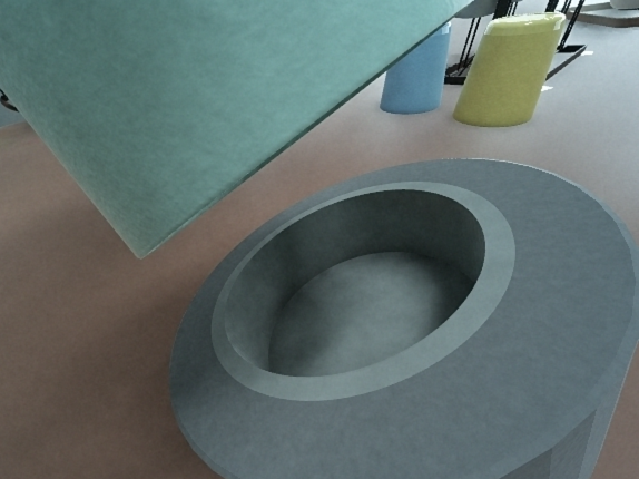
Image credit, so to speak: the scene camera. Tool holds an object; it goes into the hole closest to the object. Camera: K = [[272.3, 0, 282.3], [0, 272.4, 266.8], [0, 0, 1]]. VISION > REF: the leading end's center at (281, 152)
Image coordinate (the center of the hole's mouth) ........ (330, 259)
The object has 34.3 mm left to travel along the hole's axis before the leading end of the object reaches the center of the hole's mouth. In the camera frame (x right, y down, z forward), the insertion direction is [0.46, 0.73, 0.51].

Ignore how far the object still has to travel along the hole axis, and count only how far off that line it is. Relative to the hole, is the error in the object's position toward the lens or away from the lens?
Toward the lens
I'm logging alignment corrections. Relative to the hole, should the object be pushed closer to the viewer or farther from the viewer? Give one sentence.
It should be pushed farther from the viewer.
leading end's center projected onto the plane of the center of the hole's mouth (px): (336, 265)
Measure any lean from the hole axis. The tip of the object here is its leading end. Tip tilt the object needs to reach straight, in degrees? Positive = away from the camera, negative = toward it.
+11°
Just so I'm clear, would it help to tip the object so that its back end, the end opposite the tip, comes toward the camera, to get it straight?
Yes
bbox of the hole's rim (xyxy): [224, 189, 484, 376]
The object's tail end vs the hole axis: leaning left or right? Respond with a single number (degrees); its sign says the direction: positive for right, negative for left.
-8
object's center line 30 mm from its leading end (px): (188, 10)
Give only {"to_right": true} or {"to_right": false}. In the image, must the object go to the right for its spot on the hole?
{"to_right": false}
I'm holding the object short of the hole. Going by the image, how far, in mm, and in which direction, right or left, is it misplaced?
0.8 mm, right
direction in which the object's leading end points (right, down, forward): [0.58, 0.75, 0.31]
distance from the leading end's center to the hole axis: 4.1 mm
